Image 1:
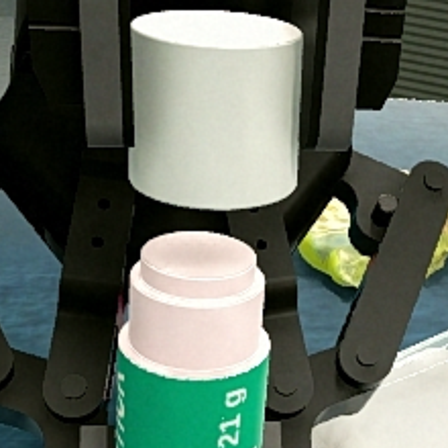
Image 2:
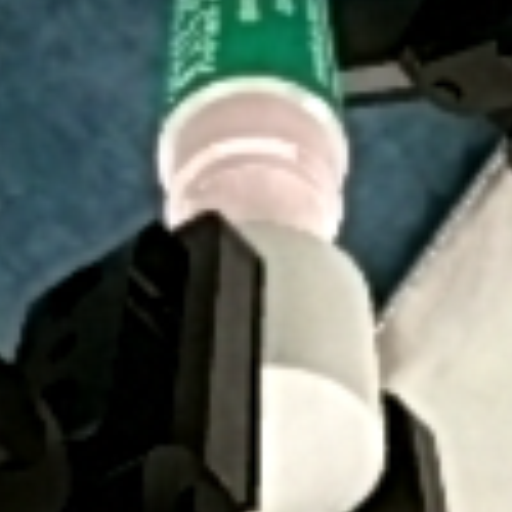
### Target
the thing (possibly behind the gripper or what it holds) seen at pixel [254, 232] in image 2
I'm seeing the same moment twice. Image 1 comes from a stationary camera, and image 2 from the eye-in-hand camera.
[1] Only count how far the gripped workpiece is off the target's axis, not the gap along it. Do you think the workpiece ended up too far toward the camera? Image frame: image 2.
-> No
